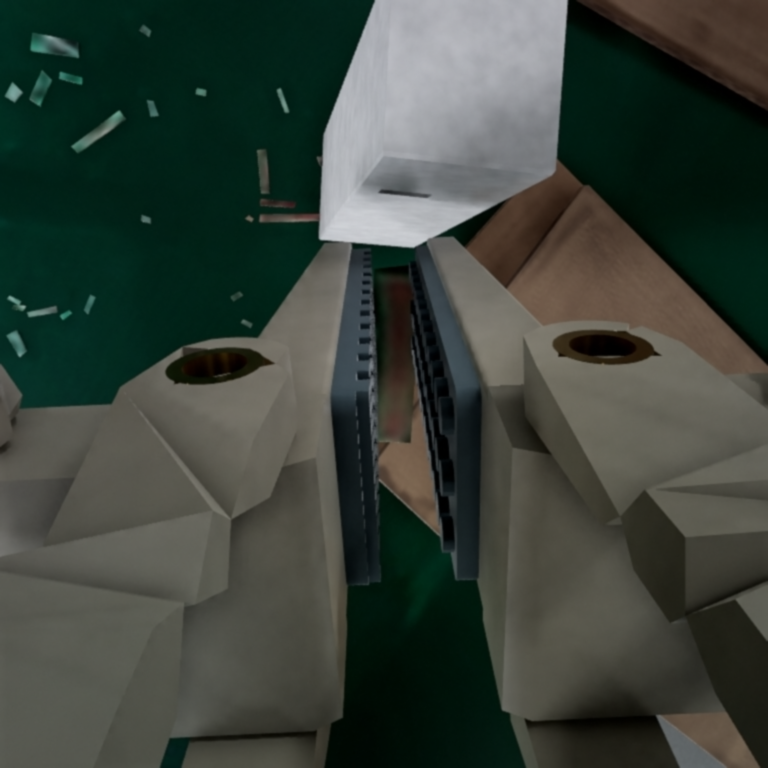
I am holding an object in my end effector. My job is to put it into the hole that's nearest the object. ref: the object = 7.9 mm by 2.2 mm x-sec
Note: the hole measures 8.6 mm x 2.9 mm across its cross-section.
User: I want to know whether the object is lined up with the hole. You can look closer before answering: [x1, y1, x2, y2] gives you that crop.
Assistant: [240, 80, 590, 430]
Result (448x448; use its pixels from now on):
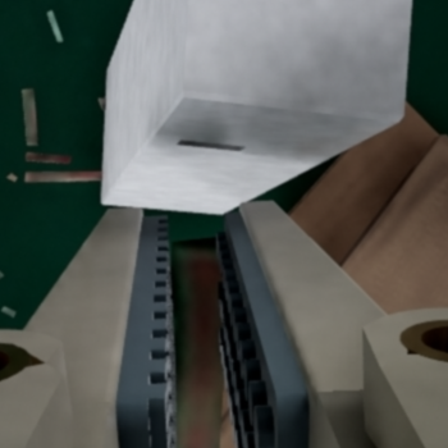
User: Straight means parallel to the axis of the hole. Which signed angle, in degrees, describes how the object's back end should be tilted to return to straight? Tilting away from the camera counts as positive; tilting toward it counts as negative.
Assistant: +6°
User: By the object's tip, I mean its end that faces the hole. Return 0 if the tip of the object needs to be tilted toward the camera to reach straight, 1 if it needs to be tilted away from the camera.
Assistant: 0
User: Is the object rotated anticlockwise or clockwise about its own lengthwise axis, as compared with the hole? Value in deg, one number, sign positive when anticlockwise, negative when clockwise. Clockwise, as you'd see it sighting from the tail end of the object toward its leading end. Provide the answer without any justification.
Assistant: 12
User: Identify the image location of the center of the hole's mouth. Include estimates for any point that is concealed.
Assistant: (211, 145)
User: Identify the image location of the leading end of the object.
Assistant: (202, 234)
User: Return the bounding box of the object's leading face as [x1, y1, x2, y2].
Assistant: [172, 231, 233, 238]
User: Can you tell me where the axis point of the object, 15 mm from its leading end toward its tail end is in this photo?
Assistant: (196, 350)
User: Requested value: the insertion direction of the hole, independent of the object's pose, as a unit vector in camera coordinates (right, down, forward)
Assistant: [0.05, -1.00, -0.07]
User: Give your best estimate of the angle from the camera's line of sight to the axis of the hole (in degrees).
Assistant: 77
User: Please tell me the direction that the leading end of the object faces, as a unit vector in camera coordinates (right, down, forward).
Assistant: [0.05, -1.00, 0.03]
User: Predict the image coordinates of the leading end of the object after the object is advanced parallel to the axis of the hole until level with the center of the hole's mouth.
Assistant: (207, 145)
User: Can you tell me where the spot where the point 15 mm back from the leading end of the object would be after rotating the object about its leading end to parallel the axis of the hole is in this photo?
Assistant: (196, 350)
